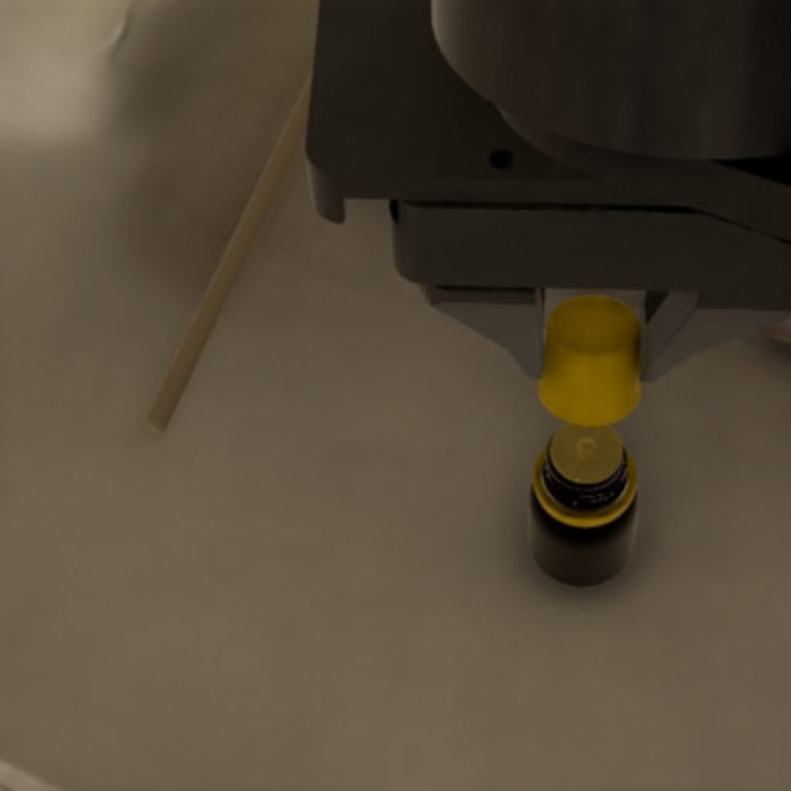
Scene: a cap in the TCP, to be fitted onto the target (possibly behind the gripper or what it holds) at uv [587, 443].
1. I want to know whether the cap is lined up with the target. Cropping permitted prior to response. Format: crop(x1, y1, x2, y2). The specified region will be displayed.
crop(510, 300, 690, 480)
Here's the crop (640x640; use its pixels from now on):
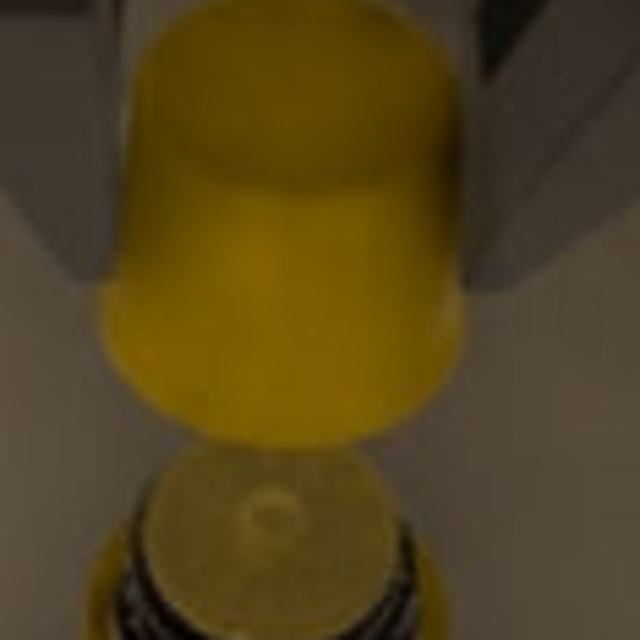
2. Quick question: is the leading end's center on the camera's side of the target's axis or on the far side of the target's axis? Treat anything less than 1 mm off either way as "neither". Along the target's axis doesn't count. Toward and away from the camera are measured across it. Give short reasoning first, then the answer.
Leading end at [281, 316], target at [273, 508]
Gap along the axis ≈ 10.6 mm
Pushed straight on, it lands at [276, 402]
Its miss has a component of 106.3 px away from the camera
Scale that way ≈ 14.36 px/mm
Offset = 106.3 / 14.36 = 7.4 mm
Answer: far side
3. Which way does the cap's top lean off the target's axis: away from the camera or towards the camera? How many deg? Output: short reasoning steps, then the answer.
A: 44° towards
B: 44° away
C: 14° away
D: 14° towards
Leading end at [281, 316]
10 mm back along its center line: [290, 198]
If it were straight, that would be at [286, 231]
The difference has a component of 36.3 px away from the camera
At about 14.64 px/mm, that's 36.3 / 14.64 = 2.5 mm
Its top leans asin(2.5 / 10) = 14° that way, so its leading end points towards the camera
Answer: C
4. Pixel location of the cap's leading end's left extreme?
[99, 304]
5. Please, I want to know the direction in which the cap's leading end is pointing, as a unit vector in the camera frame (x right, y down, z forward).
[0.02, 0.69, 0.72]
